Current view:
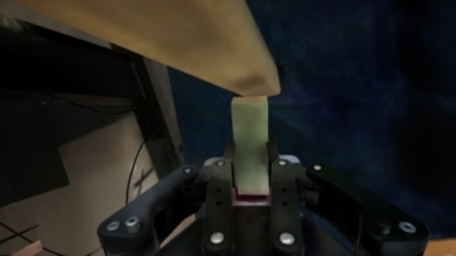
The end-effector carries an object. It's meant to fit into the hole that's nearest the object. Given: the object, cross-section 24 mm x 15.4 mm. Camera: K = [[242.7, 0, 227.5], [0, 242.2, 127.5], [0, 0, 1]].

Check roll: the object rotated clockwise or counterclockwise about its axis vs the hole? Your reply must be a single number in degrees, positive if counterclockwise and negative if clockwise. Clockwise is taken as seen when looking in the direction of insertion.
-5.4
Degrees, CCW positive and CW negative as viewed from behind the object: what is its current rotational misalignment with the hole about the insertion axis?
-5.4°
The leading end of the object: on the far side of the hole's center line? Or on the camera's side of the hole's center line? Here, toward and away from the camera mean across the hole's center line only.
far side
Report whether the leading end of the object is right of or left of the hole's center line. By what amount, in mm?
3 mm right
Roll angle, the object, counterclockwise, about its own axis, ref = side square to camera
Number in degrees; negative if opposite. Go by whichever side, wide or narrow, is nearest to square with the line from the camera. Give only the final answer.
-2.8
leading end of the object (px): [253, 188]
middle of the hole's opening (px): [250, 193]
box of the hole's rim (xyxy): [235, 186, 267, 201]
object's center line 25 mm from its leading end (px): [252, 162]
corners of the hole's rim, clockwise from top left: [235, 187], [264, 186], [267, 199], [235, 201]
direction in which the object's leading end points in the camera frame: [0.08, 0.91, 0.41]
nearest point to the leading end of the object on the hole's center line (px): [250, 191]
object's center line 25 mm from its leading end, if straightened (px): [252, 162]
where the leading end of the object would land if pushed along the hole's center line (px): [253, 191]
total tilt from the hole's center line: 0.5°
